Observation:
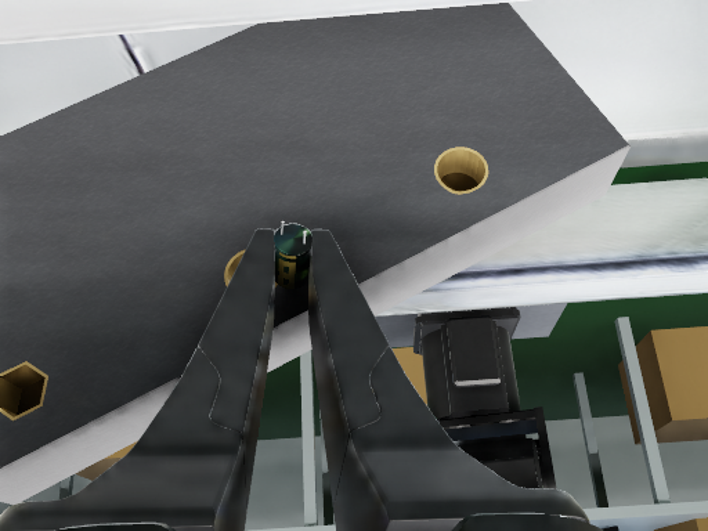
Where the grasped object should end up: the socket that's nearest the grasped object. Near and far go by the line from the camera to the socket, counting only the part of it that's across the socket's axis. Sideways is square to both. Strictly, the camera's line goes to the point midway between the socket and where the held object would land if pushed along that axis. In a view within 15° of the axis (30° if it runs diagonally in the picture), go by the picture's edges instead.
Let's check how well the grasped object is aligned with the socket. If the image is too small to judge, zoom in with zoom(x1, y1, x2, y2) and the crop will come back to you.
zoom(190, 160, 390, 360)
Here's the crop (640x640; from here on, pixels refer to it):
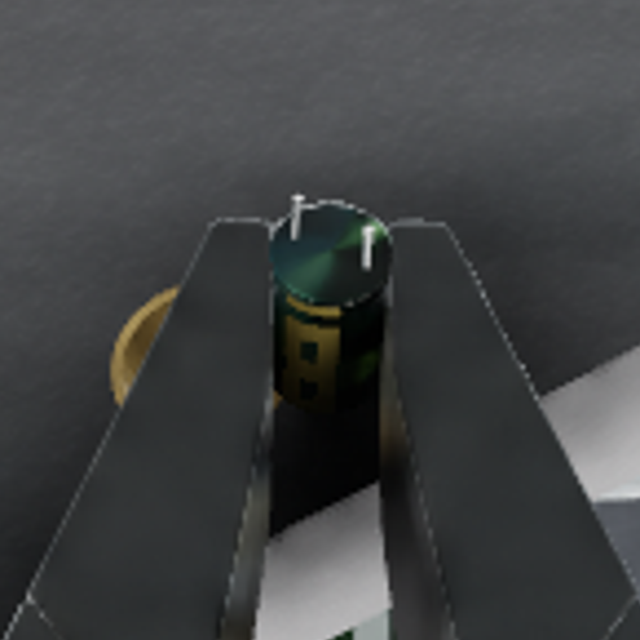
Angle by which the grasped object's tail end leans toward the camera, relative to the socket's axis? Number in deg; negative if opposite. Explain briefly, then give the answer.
Leading end at (325, 367)
10 mm back along its center line: (329, 281)
If it were straight, that would be at (306, 304)
The difference has a component of 16.1 px away from the camera
At about 13.79 px/mm, that's 16.1 / 13.79 = 1.2 mm
Its tail end leans asin(1.2 / 10) = 7° that way, so its leading end points toward the camera
Answer: -7
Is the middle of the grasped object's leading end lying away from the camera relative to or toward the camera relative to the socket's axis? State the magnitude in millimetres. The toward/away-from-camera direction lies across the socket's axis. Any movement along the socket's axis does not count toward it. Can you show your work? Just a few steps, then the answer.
Leading end at (325, 367), socket at (200, 366)
Gap along the axis ≈ 4.2 mm
Pushed straight in, it lands at (332, 391)
Its miss has a component of 68.5 px toward the camera
Scale that way ≈ 12.85 px/mm
Offset = 68.5 / 12.85 = 5.3 mm
Answer: toward, 5.3 mm
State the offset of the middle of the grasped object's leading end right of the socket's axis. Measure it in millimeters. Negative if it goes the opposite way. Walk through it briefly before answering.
Leading end at (325, 367), socket at (200, 366)
Gap along the axis ≈ 4.2 mm
Pushed straight in, it lands at (332, 391)
Its miss has a component of 115.6 px right
Scale that way ≈ 14.21 px/mm
Offset = 115.6 / 14.21 = 8.1 mm
Answer: 8.1
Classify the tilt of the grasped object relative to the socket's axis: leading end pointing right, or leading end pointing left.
left
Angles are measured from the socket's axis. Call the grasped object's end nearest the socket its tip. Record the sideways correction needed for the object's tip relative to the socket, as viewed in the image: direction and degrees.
Right, 11°
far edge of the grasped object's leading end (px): (305, 319)
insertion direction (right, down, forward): [0.05, 0.42, 0.91]
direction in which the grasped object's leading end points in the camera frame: [-0.10, 0.57, 0.82]
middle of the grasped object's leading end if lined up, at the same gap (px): (190, 342)
